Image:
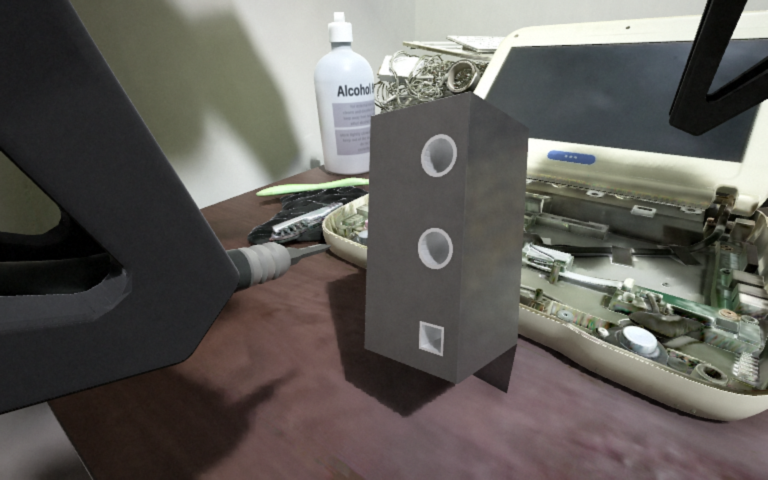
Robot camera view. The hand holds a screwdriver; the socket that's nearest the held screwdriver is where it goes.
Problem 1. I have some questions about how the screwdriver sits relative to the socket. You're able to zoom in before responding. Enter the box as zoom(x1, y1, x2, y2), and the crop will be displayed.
zoom(140, 50, 460, 370)
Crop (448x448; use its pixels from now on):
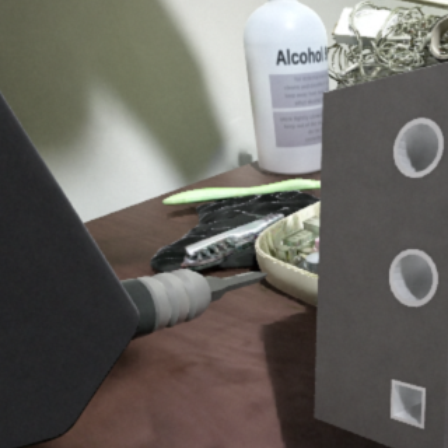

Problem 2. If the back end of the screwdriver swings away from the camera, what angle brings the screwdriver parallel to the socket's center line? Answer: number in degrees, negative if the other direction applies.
6

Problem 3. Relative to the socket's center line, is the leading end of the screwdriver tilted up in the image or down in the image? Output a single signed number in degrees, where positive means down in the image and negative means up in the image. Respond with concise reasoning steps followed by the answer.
Leading end at (266, 274)
20 mm back along its center line: (169, 299)
If it were straight, that would be at (159, 279)
The difference has a component of 20.4 px down in the image
At about 6.9 px/mm, that's 20.4 / 6.9 = 3.0 mm
Its back end leans asin(3.0 / 20) = 9° that way, so its leading end points up in the image
Answer: -9

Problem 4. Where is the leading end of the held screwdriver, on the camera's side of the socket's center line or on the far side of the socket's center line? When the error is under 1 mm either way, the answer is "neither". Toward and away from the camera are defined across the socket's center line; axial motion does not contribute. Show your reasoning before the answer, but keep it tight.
Leading end at (266, 274), socket at (412, 277)
Gap along the axis ≈ 35.0 mm
Pushed straight in, it lands at (383, 268)
Its miss has a component of 27.8 px away from the camera
Scale that way ≈ 3.63 px/mm
Offset = 27.8 / 3.63 = 7.7 mm
Answer: Far side

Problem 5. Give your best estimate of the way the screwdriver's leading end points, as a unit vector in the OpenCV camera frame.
[0.57, -0.17, 0.81]

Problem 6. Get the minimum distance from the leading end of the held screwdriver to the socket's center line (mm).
8.1 mm
